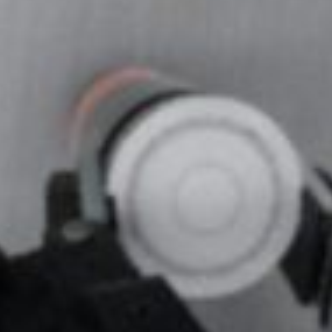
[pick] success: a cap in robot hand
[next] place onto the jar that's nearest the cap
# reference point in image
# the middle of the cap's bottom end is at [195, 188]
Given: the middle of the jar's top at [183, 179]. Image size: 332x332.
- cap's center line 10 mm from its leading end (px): [204, 197]
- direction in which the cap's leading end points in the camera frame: [0.02, -0.14, 0.99]
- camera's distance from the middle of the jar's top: 16.4 cm
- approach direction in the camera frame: [-0.04, -0.21, 0.98]
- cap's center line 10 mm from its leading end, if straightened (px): [207, 200]
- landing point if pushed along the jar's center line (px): [184, 178]

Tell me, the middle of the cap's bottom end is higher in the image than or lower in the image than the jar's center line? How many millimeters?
higher, 0.2 mm

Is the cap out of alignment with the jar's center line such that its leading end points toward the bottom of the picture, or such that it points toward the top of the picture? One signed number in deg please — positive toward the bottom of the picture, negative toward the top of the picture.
4
